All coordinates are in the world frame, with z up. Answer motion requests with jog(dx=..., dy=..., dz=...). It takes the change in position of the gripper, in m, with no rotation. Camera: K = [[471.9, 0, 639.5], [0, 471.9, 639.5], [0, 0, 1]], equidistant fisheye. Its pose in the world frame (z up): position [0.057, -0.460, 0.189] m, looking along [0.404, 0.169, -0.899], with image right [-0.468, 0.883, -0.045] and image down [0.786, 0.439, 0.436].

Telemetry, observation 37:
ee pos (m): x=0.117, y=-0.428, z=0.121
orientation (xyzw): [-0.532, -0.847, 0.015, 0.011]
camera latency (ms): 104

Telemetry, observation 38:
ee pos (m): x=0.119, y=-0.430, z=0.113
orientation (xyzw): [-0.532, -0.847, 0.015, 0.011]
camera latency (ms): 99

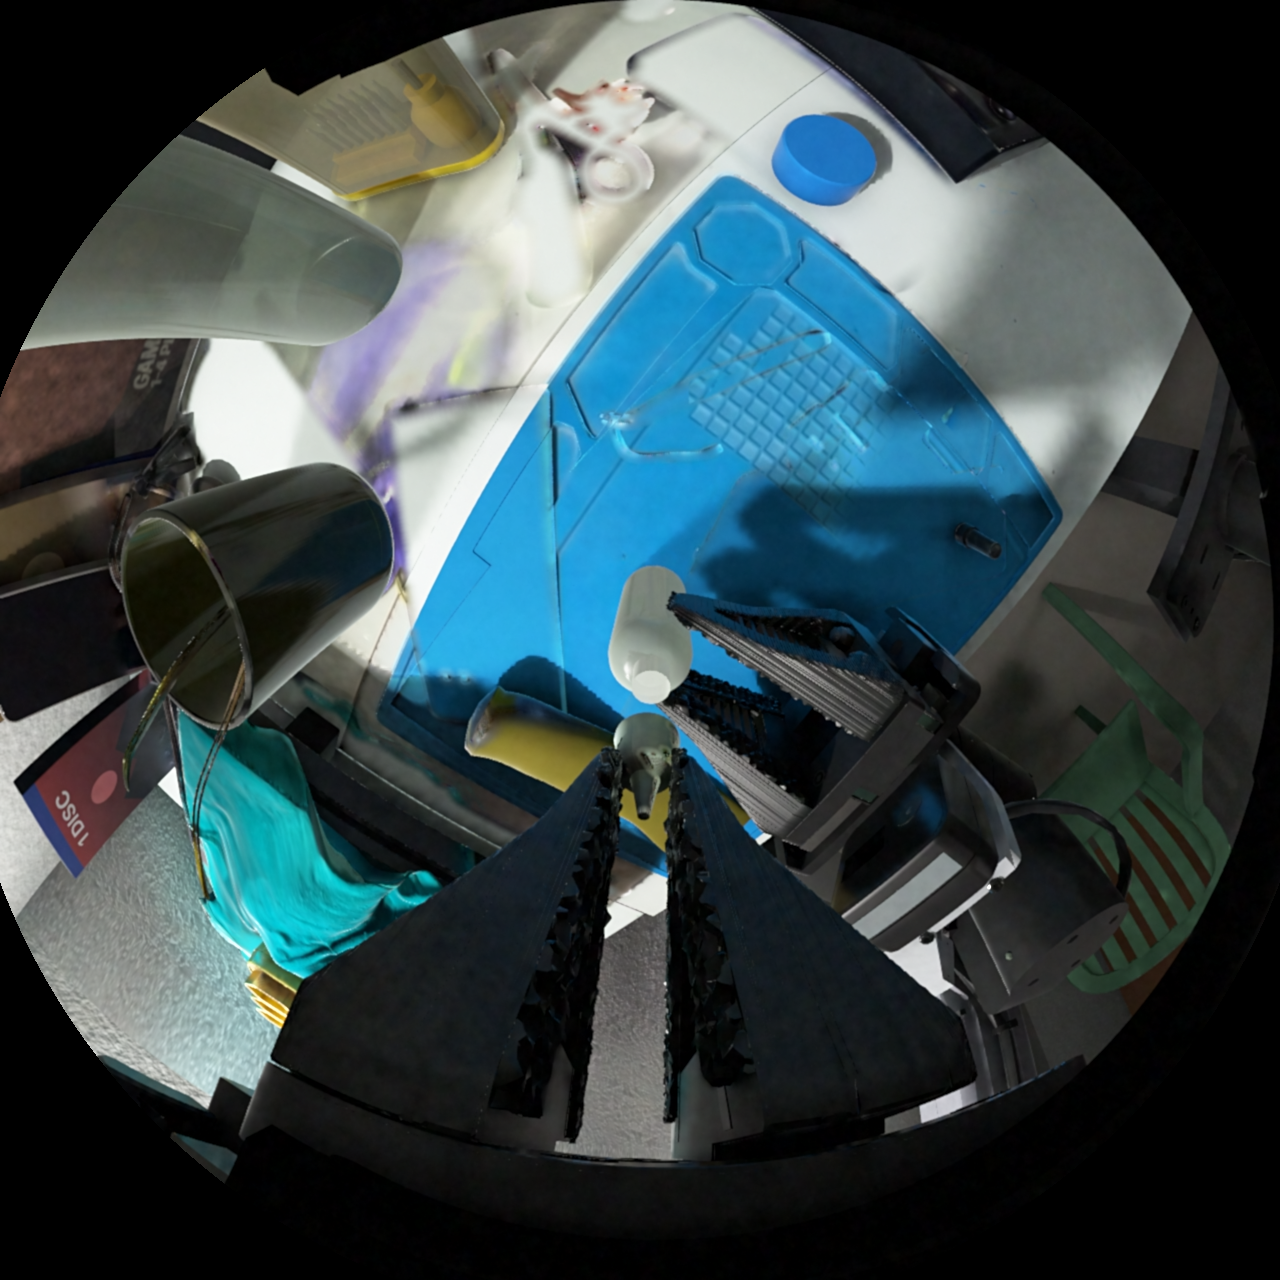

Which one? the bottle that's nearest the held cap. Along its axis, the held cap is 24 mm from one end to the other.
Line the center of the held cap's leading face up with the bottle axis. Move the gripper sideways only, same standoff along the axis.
jog(dx=0.002, dy=0.001, dz=0.000)
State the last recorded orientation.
[-0.532, -0.847, 0.015, 0.011]
